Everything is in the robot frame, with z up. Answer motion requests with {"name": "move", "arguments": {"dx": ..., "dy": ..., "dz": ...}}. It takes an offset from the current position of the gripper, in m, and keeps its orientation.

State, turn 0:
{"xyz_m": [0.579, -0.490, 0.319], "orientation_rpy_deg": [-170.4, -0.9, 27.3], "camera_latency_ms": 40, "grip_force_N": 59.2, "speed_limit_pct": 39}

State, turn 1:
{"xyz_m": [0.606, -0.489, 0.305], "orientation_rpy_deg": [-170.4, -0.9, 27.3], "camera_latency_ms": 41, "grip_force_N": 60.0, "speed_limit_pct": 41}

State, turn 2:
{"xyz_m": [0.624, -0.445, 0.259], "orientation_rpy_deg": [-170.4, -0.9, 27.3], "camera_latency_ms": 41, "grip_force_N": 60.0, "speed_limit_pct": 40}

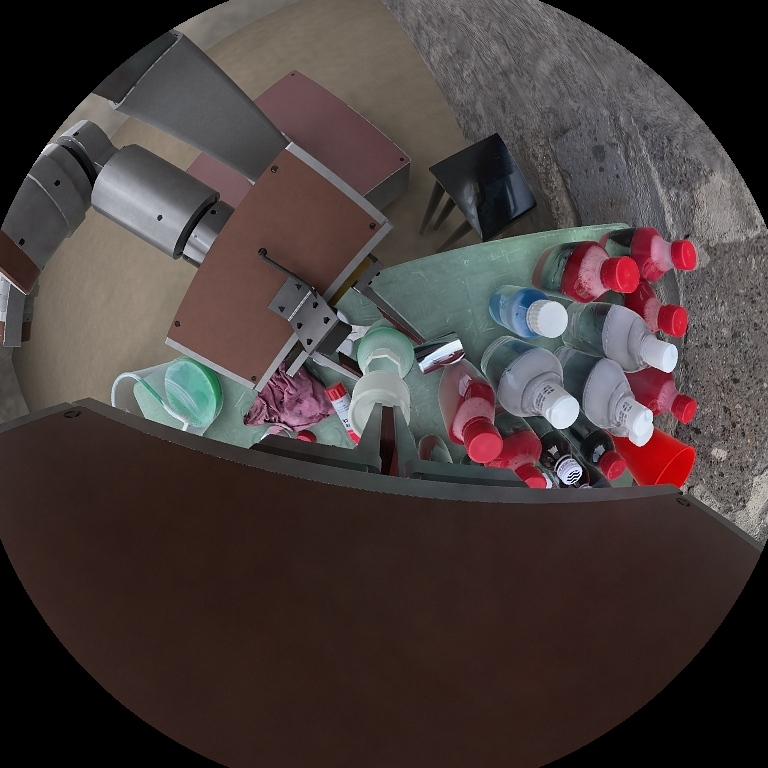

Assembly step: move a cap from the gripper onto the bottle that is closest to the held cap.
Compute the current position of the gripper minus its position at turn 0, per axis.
[0.045, 0.045, -0.060]
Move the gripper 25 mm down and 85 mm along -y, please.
{"name": "move", "arguments": {"dx": 0.000, "dy": -0.085, "dz": -0.025}}
